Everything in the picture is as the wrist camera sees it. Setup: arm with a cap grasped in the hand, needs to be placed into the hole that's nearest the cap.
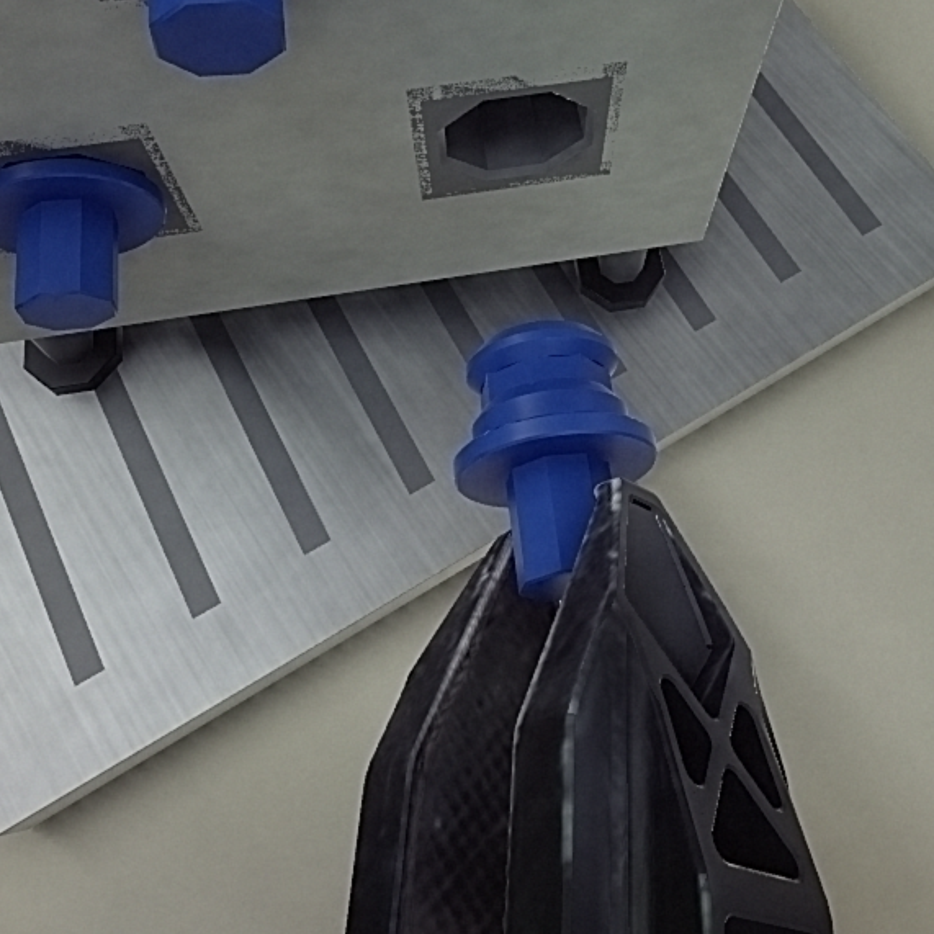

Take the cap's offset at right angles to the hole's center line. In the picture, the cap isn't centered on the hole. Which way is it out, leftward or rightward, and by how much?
Leftward, 2.0 mm
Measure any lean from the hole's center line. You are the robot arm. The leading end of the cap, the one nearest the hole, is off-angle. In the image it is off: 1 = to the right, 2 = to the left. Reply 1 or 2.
1
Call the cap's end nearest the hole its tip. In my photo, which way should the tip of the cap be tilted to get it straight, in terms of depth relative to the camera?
Toward the camera
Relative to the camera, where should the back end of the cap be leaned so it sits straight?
Away from the camera
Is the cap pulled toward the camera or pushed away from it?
pulled
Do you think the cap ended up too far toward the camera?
Yes
